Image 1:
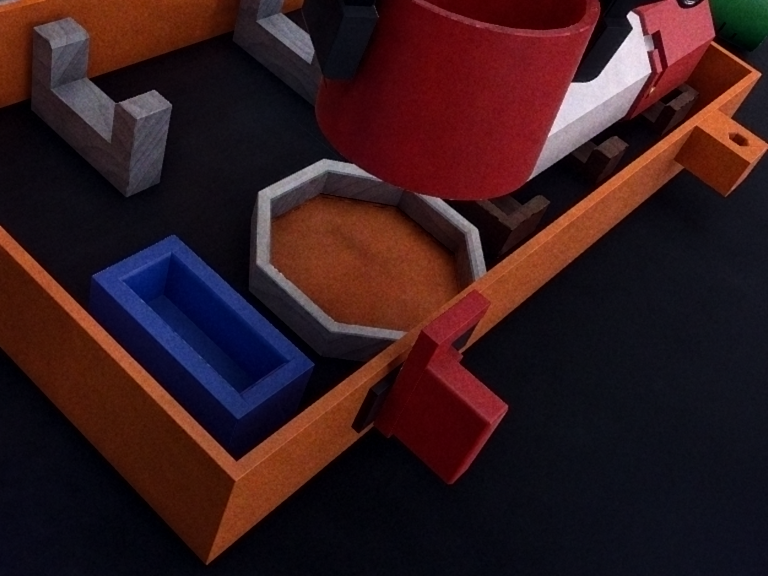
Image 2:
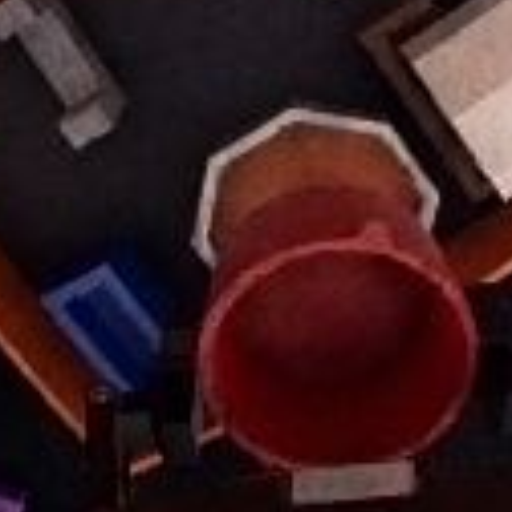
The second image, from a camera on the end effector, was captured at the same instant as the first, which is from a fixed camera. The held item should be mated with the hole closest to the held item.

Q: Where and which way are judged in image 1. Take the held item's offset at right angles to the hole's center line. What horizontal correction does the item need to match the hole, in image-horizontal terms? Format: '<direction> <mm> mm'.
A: left 0.8 mm

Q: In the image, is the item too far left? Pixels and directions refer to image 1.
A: No

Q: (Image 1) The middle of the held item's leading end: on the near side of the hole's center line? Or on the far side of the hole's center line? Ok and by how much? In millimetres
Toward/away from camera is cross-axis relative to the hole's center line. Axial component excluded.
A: 0.0 mm

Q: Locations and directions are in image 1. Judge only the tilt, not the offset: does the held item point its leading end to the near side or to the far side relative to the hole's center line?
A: near side

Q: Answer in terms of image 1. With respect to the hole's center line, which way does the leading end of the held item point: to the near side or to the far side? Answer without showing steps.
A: near side

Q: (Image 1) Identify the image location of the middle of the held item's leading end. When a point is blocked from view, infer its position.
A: [426, 130]

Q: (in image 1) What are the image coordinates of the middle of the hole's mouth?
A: [375, 244]

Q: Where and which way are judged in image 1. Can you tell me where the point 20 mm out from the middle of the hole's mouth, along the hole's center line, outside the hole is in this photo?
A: [397, 192]

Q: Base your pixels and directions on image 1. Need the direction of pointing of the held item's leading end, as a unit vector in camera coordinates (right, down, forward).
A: [-0.24, 0.72, 0.65]

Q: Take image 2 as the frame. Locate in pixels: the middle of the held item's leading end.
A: [329, 290]

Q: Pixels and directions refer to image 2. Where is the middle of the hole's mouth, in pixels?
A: [316, 223]

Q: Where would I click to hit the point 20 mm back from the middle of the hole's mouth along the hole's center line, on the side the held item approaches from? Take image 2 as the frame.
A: [320, 252]

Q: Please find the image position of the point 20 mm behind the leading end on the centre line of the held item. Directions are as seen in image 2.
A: [333, 322]

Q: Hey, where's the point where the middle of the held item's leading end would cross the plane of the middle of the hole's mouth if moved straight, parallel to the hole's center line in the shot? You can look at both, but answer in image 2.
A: [318, 224]

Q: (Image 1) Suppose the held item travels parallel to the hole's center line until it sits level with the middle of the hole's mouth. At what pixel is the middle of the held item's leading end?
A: [378, 246]

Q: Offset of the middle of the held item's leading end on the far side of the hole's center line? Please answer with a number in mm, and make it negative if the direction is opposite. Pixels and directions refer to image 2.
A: 0.6
